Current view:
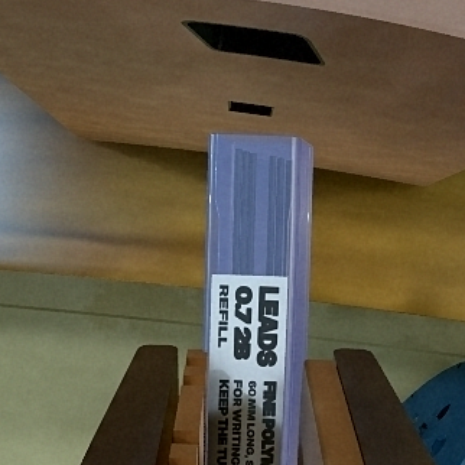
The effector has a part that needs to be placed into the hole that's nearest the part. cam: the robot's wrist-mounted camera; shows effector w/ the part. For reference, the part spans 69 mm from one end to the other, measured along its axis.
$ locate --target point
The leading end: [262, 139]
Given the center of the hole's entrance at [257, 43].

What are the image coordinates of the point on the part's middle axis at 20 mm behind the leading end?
[256, 336]
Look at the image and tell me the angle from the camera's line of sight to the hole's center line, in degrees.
71
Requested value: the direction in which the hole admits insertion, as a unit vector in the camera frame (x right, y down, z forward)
[0.13, -0.98, -0.17]
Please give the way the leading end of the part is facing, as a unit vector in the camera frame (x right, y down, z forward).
[0.03, -0.99, -0.16]
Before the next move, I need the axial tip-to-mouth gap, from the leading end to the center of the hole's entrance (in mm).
9.5
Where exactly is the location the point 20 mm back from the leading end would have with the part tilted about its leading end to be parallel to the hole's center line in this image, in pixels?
[235, 334]
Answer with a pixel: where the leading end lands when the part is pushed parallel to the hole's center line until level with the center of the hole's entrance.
[274, 51]
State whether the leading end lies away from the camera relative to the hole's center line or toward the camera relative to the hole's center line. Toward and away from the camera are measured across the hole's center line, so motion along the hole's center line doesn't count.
away
